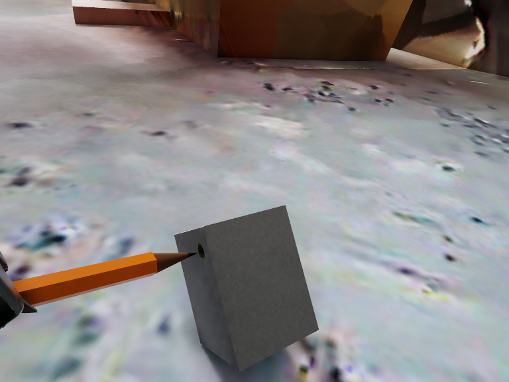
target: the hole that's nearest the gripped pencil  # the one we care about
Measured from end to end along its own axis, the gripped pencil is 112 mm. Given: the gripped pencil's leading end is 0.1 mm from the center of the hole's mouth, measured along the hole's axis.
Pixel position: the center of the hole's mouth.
(201,251)
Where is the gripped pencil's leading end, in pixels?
(197,252)
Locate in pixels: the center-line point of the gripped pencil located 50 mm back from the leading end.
(29,293)
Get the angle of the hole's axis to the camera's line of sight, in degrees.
72 degrees
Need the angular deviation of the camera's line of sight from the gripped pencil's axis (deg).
59 degrees
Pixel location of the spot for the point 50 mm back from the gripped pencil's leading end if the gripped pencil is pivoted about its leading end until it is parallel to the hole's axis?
(31,302)
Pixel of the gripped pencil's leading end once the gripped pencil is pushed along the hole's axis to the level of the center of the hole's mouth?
(197,252)
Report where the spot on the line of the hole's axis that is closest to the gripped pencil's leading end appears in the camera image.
(200,251)
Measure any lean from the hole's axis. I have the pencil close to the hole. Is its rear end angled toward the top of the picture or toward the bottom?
Top
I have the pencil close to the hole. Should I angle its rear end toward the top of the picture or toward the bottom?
Bottom
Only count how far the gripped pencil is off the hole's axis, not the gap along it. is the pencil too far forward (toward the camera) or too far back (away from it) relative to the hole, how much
too far back, 4.6 mm
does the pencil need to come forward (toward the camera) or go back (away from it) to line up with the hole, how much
forward, 4.6 mm
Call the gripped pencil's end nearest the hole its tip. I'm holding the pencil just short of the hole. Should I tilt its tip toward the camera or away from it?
Toward the camera.
